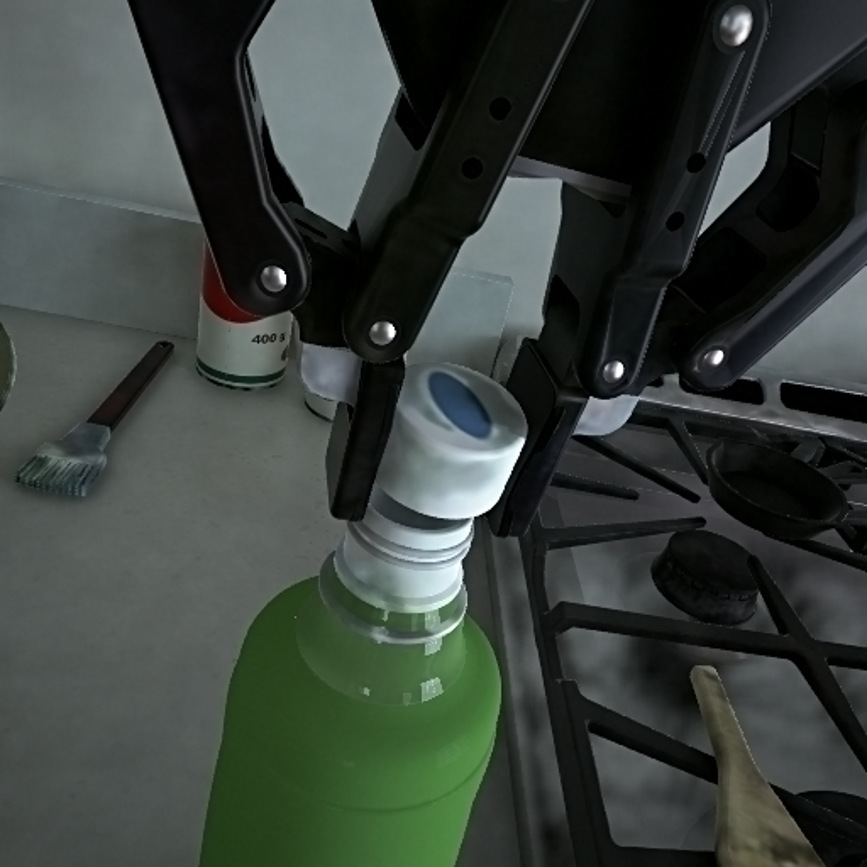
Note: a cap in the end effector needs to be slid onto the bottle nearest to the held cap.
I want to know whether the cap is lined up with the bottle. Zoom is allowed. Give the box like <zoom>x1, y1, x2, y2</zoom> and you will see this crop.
<zoom>300, 370, 550, 620</zoom>
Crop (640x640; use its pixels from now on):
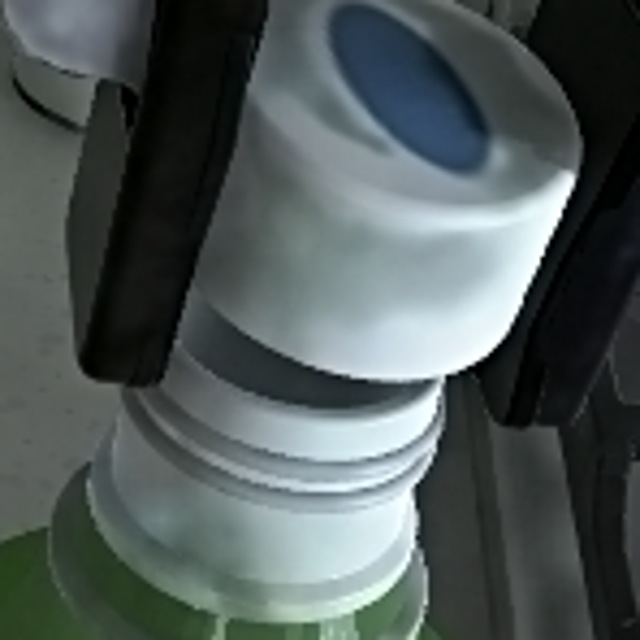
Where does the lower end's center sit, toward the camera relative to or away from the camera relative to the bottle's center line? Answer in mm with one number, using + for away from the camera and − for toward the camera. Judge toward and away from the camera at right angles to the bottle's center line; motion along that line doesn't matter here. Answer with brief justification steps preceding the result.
Lower end at (343, 246), bottle at (297, 321)
Gap along the axis ≈ 6.7 mm
Pushed straight on, it lands at (327, 314)
Its miss has a component of 14.5 px away from the camera
Scale that way ≈ 6.69 px/mm
Offset = 14.5 / 6.69 = 2.2 mm
So: 2.2
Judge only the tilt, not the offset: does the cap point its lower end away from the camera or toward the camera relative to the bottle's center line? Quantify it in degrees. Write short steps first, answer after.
If it were straight, the cap would be seen about 59° from end-on
It's seen about 51° from end-on
Its rear end leans 59 - 51 = 8° toward the camera, so its lower end points away from the camera
So: Away, 8°
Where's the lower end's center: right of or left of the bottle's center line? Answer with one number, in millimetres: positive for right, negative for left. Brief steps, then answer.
Lower end at (343, 246), bottle at (297, 321)
Gap along the axis ≈ 6.7 mm
Pushed straight on, it lands at (327, 314)
Its miss has a component of 26.8 px right
Scale that way ≈ 12.08 px/mm
Offset = 26.8 / 12.08 = 2.2 mm
So: 2.2
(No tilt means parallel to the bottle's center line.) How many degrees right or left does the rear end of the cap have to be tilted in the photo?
6° left.
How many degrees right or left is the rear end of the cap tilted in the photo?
6° right.
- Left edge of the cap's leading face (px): (169, 188)
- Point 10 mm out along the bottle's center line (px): (322, 219)
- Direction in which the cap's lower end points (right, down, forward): [-0.28, 0.75, 0.60]
